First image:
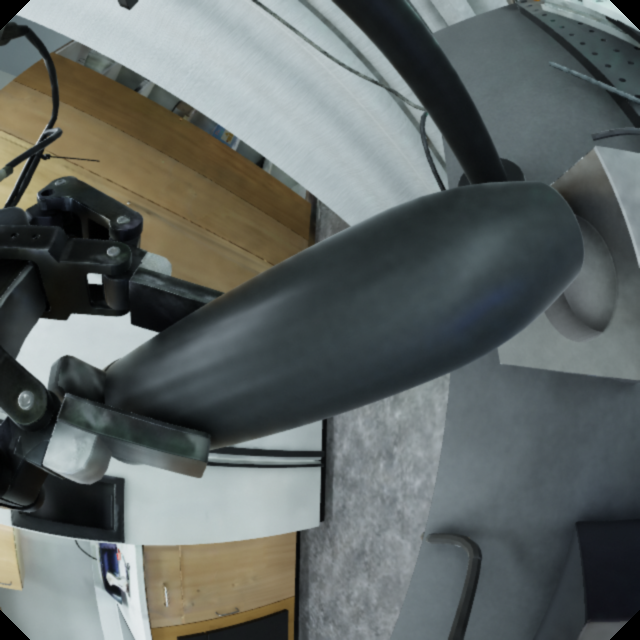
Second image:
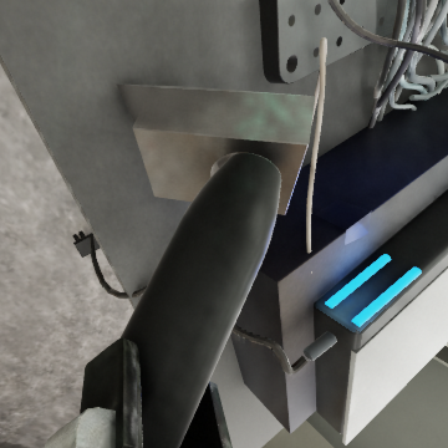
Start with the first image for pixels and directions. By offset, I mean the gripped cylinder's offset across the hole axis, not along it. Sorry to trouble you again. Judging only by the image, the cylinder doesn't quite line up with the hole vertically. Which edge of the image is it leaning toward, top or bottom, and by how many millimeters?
Top, 12.6 mm
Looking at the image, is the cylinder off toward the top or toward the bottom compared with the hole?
It's off toward the top of the image.
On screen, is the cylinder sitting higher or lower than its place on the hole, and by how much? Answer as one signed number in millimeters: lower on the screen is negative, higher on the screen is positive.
+12.6 mm
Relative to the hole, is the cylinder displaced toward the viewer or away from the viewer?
Toward the viewer
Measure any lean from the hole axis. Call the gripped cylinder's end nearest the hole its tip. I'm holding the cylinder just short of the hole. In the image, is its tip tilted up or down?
Up
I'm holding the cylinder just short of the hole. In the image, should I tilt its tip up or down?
Down
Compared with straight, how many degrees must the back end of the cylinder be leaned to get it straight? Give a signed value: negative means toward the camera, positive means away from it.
-11°
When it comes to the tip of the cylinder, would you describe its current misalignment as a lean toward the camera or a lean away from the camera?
Toward
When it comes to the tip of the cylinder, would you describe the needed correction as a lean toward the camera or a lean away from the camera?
Away
